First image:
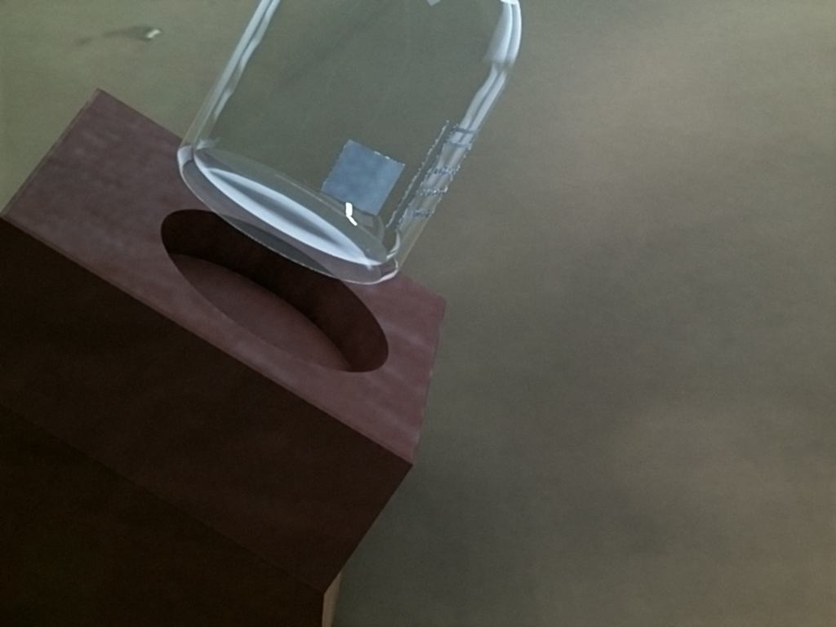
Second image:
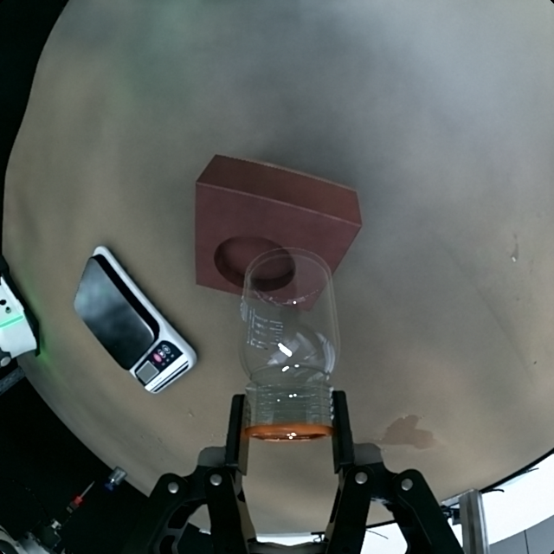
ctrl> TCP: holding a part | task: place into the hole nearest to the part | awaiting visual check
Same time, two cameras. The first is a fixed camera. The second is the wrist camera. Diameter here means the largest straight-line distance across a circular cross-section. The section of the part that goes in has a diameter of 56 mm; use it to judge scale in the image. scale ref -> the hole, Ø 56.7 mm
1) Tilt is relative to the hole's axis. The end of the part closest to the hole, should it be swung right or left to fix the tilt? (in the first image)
It should be swung left.
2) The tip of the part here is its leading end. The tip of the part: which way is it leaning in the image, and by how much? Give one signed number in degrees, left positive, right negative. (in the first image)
-3°
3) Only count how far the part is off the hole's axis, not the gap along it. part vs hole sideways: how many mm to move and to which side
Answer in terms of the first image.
6.9 mm, right
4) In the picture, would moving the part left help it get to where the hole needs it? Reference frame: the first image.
No
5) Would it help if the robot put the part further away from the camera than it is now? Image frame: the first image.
No
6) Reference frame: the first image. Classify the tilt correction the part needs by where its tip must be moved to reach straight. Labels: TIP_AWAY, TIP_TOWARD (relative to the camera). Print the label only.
TIP_AWAY
